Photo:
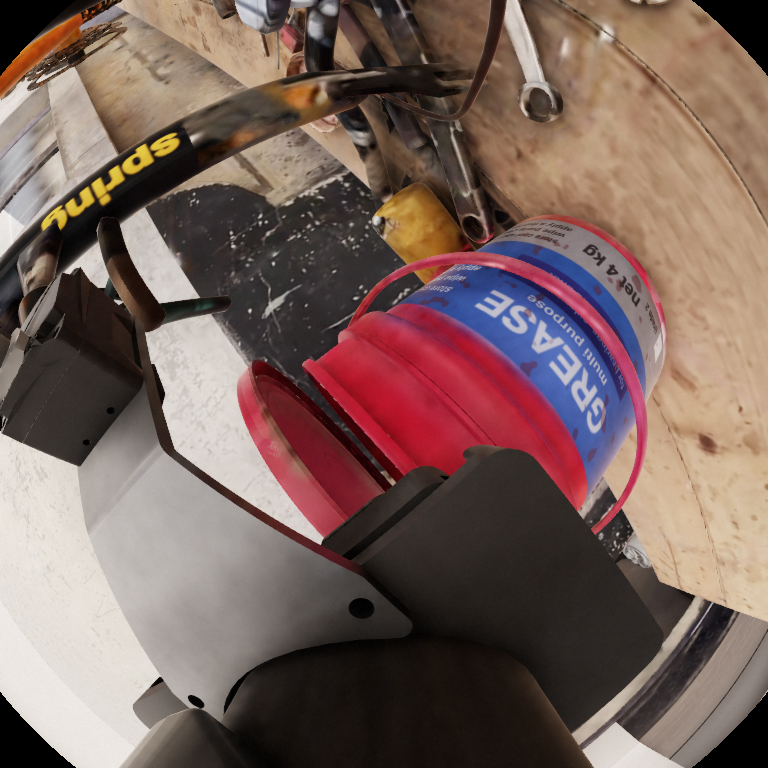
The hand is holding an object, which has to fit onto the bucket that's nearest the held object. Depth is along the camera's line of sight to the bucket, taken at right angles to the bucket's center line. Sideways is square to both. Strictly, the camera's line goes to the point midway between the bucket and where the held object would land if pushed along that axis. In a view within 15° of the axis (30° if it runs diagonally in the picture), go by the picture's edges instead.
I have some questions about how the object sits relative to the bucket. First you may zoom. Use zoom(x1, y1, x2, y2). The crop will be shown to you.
zoom(180, 270, 600, 690)
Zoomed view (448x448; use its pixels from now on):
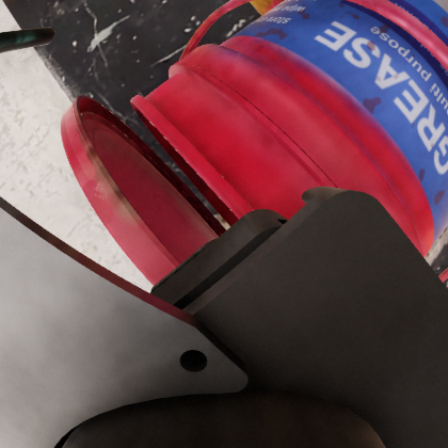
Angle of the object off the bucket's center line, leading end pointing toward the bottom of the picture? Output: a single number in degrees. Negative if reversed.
0.2
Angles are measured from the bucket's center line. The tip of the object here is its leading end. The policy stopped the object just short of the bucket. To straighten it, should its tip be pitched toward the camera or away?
Its tip should be pitched away from the camera.
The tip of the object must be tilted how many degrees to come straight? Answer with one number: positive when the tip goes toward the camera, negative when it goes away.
-5.8°
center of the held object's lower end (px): (196, 219)
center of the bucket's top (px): (239, 231)
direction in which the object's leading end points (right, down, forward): [0.75, -0.66, 0.08]
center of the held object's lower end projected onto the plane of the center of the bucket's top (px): (214, 204)
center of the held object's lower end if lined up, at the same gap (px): (220, 248)
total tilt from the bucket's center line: 5.9°
